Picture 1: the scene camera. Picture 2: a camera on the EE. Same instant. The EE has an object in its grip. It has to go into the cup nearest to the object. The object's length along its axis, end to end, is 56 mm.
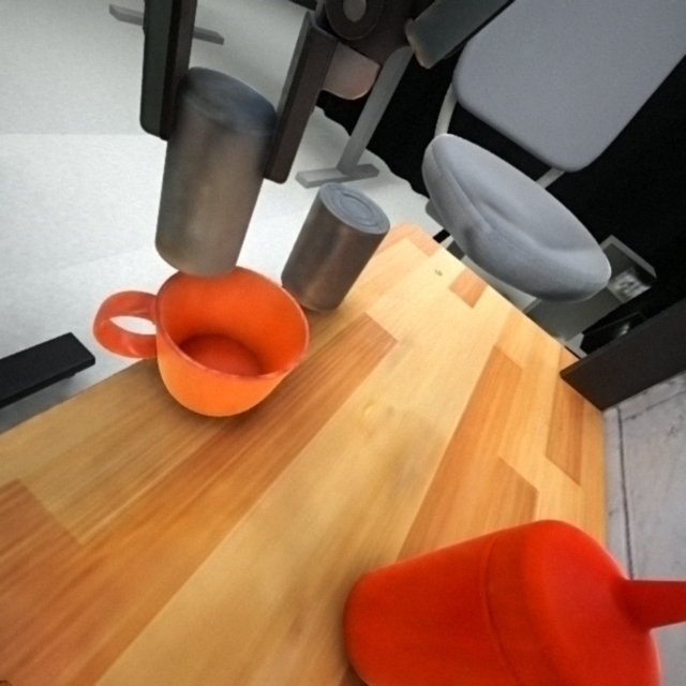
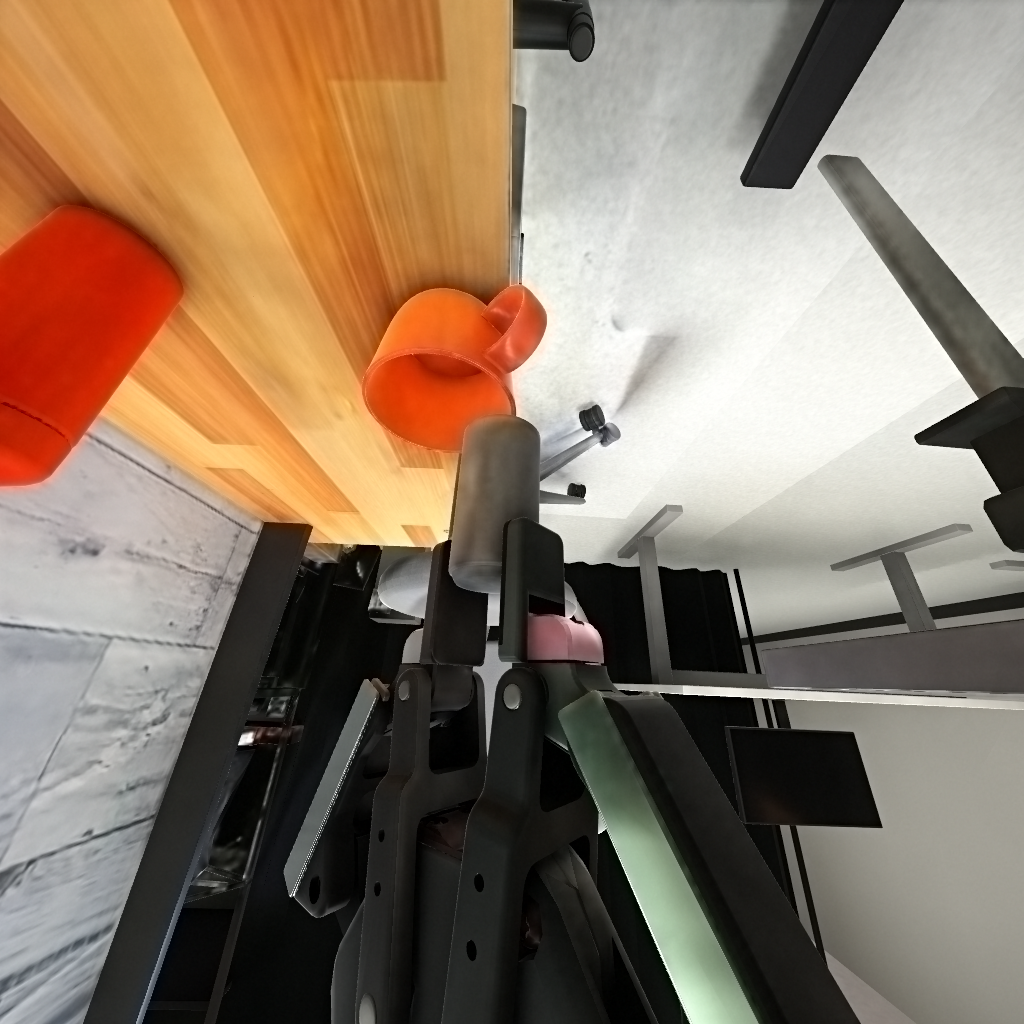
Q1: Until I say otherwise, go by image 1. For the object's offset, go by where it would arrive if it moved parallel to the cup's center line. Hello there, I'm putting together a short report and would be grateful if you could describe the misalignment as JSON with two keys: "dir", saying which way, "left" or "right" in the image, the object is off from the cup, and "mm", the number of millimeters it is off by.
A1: {"dir": "left", "mm": 20.5}
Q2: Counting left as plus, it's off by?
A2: 20.5 mm
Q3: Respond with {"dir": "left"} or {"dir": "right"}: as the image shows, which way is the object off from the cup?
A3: {"dir": "left"}
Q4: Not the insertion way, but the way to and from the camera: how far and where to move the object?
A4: 13.5 mm closer to the camera
